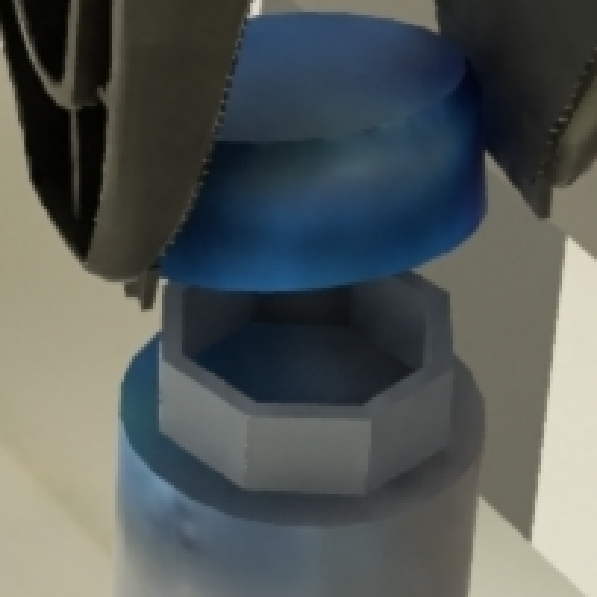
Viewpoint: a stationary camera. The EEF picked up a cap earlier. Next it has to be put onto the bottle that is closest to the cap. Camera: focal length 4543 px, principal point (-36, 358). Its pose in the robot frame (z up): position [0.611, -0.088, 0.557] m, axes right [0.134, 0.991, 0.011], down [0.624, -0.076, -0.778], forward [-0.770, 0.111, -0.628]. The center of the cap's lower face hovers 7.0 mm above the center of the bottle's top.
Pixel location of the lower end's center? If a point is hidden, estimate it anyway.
(291, 213)
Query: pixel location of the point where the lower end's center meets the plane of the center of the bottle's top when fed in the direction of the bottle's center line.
(285, 296)
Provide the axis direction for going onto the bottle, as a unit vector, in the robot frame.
[0.00, 0.00, -1.00]
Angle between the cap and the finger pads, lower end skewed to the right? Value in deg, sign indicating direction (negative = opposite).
0
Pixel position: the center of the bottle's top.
(306, 324)
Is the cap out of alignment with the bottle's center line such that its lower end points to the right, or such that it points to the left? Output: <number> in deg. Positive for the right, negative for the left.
7
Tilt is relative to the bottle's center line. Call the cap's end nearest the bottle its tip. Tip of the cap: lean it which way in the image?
Left
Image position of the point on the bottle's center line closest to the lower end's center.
(312, 241)
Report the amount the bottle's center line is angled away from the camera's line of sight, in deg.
52°
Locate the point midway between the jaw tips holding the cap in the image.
(309, 179)
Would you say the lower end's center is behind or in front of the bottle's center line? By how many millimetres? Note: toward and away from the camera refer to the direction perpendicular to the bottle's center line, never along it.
Behind, 3 mm
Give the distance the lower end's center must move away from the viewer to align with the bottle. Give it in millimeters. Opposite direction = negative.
-3
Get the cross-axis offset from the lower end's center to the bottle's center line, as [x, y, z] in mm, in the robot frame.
[3.1, 0.8, 0.0]
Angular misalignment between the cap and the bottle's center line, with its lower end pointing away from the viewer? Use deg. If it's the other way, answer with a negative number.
-14
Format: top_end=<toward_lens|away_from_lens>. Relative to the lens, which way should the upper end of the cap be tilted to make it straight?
top_end=toward_lens
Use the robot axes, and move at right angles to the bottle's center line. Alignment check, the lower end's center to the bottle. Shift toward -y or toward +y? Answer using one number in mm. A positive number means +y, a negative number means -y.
1
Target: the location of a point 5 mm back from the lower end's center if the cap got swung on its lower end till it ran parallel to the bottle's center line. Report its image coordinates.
(295, 153)
